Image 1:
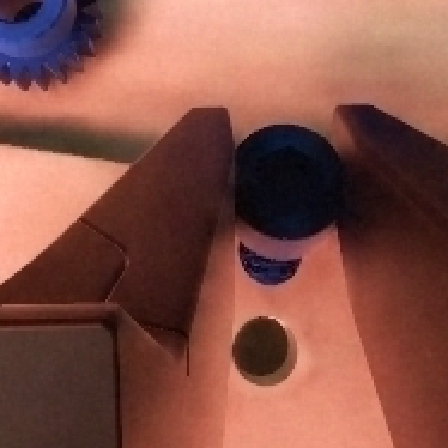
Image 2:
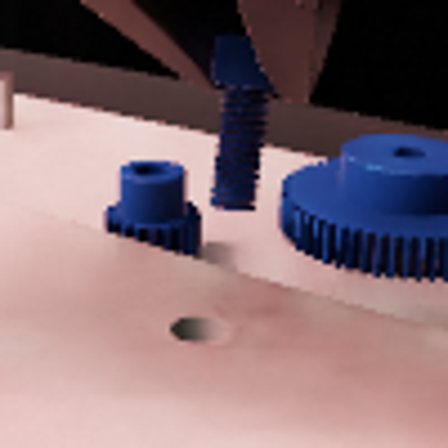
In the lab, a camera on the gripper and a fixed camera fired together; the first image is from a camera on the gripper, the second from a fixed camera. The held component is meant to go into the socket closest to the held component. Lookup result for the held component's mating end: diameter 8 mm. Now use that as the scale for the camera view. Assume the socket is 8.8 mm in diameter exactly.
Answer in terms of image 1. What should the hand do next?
Swing the held component's tail end 14° toward the bottom of the picture, pivoting on its leading end. Shift the held component 13 mm toward the bottom of the picture. Then slide it straight in.
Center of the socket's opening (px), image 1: x=265, y=350
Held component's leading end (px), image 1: x=269, y=253
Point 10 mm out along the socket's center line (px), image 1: x=270, y=355
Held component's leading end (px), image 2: x=231, y=207
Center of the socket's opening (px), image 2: x=198, y=328
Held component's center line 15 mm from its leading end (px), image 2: x=243, y=117
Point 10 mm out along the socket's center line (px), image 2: x=198, y=272
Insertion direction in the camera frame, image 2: [-0.07, 0.94, 0.33]
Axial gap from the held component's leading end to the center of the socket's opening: 16 mm
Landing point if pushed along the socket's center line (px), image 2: x=229, y=297
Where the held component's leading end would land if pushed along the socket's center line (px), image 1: x=262, y=256

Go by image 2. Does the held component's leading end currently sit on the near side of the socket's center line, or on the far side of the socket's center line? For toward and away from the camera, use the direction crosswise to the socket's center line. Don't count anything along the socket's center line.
Far side

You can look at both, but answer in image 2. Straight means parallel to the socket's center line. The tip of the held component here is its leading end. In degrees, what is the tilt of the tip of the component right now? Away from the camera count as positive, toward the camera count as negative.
-12°
